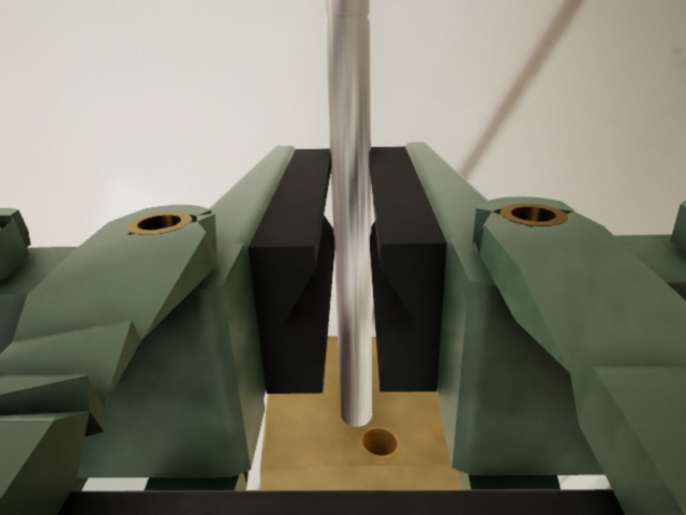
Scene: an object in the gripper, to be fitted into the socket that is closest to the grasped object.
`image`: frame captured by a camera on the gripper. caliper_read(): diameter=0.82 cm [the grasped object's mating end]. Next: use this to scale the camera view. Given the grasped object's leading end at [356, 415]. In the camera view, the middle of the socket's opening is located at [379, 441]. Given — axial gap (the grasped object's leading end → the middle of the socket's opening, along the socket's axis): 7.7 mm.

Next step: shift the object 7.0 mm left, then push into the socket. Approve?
Not yet. That move goes the wrong way. Swing the object's tail end 5° right, pivoting on its leading end. Move the object 7.0 mm right. Then guide it straight in.
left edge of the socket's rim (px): [362, 439]
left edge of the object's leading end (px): [341, 414]
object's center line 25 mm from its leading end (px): [354, 338]
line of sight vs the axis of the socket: 44°
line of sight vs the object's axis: 46°
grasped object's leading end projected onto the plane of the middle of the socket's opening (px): [354, 437]
